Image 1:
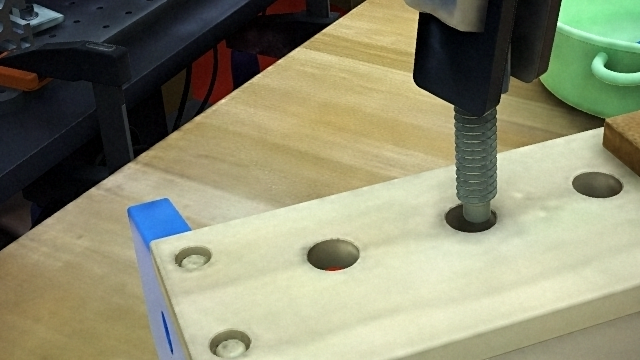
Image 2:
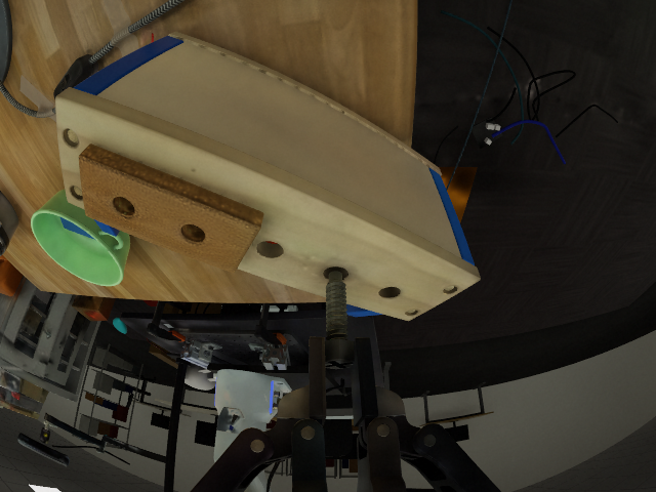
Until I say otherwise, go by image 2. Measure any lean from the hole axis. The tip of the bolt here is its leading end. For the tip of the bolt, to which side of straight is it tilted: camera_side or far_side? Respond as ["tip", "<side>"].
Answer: ["tip", "camera_side"]
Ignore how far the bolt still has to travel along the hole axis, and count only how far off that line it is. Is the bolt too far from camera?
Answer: No
